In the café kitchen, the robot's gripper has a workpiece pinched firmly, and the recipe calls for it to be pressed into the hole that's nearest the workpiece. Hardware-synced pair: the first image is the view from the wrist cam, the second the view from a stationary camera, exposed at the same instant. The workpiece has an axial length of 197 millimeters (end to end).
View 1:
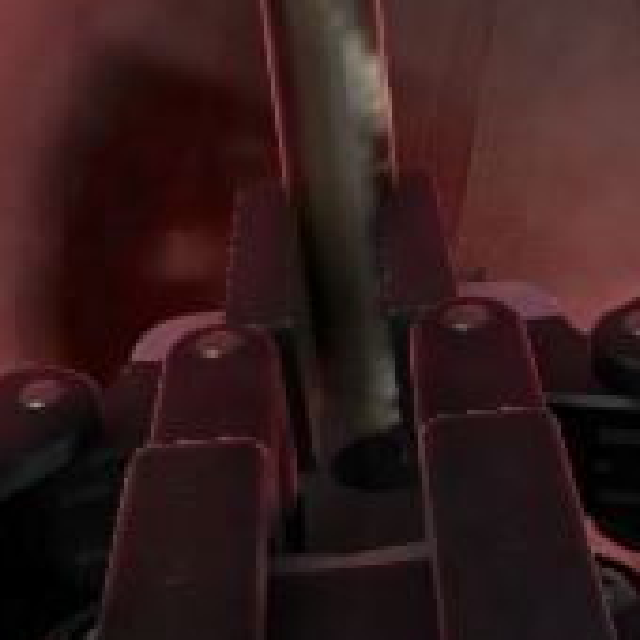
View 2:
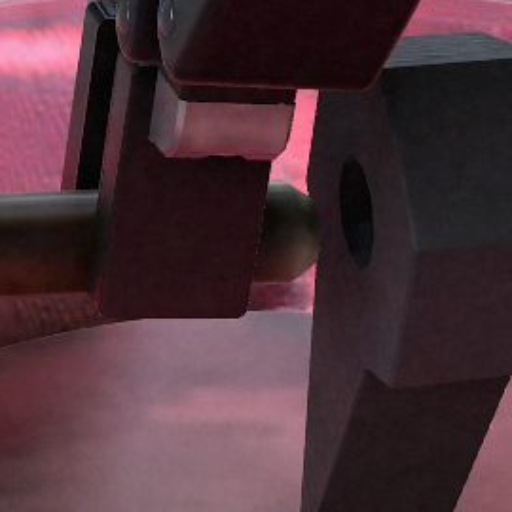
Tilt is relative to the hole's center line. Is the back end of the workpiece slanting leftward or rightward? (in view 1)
It slants leftward.

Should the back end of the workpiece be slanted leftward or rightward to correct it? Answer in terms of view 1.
It should be slanted rightward.

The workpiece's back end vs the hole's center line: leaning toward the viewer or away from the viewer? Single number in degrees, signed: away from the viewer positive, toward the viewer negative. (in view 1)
-4

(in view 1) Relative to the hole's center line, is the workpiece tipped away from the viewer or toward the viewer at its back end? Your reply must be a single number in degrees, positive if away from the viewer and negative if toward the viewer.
-4

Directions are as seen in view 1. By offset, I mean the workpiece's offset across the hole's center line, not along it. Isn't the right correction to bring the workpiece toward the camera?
Yes

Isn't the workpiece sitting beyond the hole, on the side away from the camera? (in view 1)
Yes
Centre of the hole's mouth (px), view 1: (385, 463)
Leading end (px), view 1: (369, 422)
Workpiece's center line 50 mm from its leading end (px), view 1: (330, 94)
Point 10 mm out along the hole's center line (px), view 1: (380, 403)
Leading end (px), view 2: (319, 231)
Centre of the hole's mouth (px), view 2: (356, 212)
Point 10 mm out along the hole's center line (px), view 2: (291, 219)
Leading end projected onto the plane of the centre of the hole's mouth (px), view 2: (359, 227)
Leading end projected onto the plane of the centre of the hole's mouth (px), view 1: (373, 458)

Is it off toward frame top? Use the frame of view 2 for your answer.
No

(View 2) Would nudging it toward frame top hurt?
No
